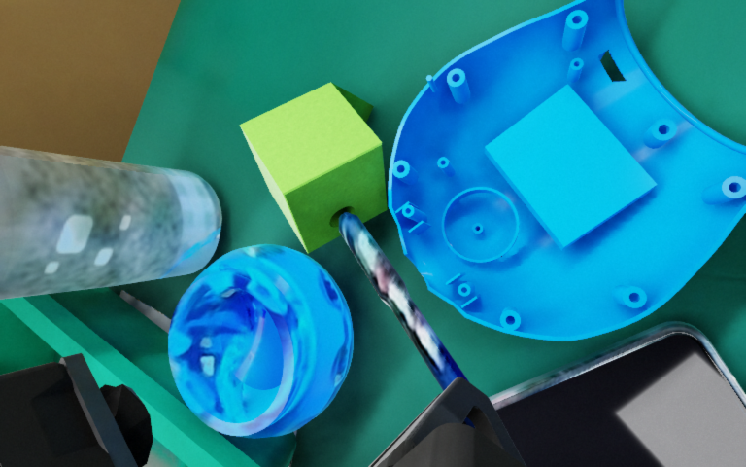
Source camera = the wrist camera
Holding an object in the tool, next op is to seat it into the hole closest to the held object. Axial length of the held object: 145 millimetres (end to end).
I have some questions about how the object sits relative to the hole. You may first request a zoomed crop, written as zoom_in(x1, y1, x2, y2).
zoom_in(310, 190, 420, 300)
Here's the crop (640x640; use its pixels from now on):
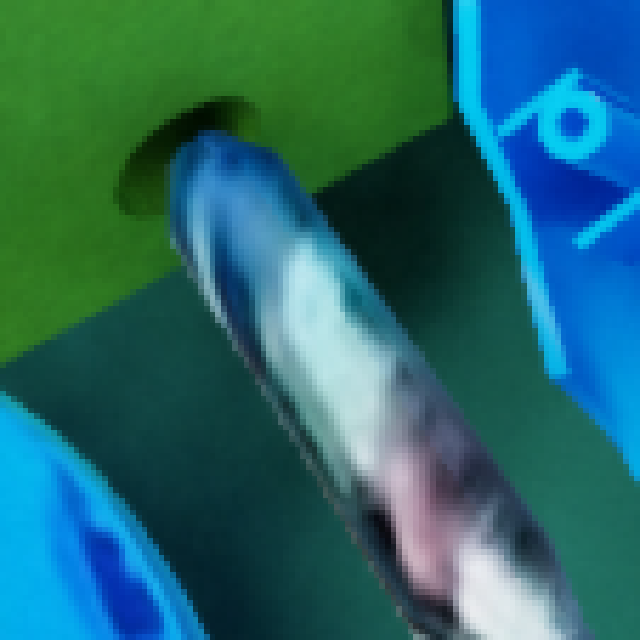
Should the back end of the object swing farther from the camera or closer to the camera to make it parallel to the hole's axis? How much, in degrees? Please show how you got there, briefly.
Leading end at (197, 154)
50 mm back along its center line: (479, 579)
If it were straight, that would be at (504, 595)
The difference has a component of 23.3 px closer to the camera
At about 4.51 px/mm, that's 23.3 / 4.51 = 5.2 mm
Its back end leans asin(5.2 / 50) = 6° that way, so its leading end points farther from the camera
Answer: 6° farther
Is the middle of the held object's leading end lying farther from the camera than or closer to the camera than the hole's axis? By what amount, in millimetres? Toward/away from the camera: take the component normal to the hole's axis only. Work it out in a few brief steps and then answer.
Leading end at (197, 154), hole at (188, 158)
Gap along the axis ≈ 2.6 mm
Pushed straight in, it lands at (182, 134)
Its miss has a component of 22.8 px closer to the camera
Scale that way ≈ 5.98 px/mm
Offset = 22.8 / 5.98 = 3.8 mm
Answer: 3.8 mm closer
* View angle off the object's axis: 52°
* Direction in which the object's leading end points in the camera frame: [-0.47, -0.68, 0.56]
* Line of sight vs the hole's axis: 58°
